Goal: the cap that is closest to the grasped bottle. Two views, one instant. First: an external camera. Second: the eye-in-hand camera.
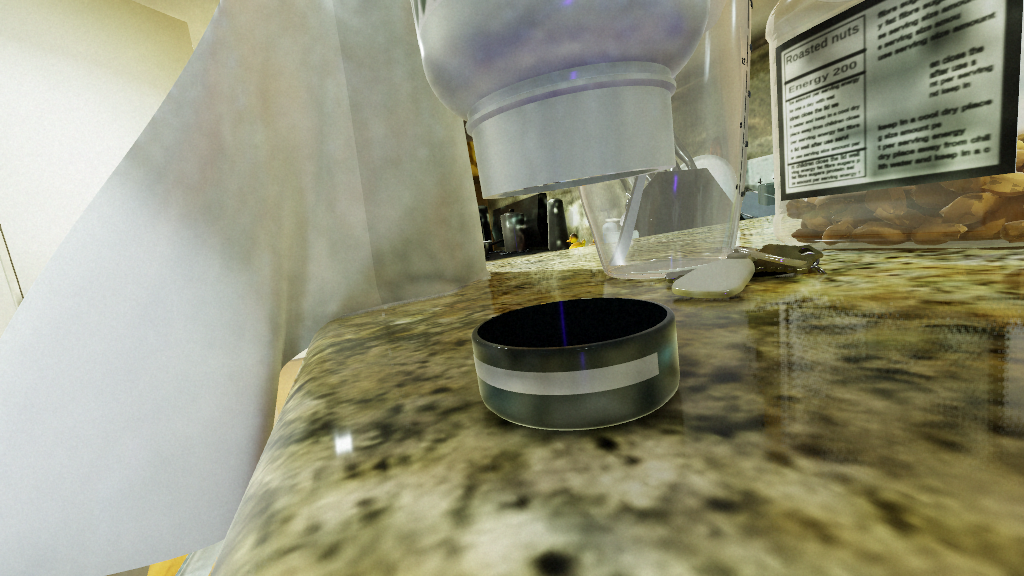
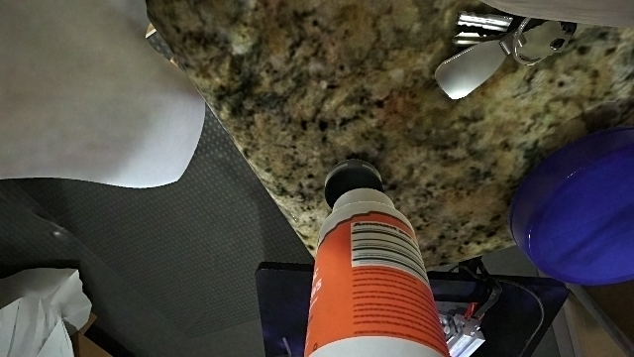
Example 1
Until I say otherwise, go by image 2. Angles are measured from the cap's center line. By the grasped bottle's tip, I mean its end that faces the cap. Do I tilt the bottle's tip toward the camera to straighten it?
No.
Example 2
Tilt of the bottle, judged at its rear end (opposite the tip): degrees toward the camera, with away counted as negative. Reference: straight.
-3°
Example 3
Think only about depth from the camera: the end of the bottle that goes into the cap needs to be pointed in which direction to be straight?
Away from the camera
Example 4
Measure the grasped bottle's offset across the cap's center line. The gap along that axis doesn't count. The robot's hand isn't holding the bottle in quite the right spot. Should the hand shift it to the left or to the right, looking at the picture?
It should shift it to the left.
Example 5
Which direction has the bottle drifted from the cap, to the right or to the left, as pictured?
It has drifted to the right.
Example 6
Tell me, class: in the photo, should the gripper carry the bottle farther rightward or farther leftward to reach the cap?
It should carry it farther leftward.
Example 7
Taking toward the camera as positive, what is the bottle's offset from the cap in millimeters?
1.7 mm
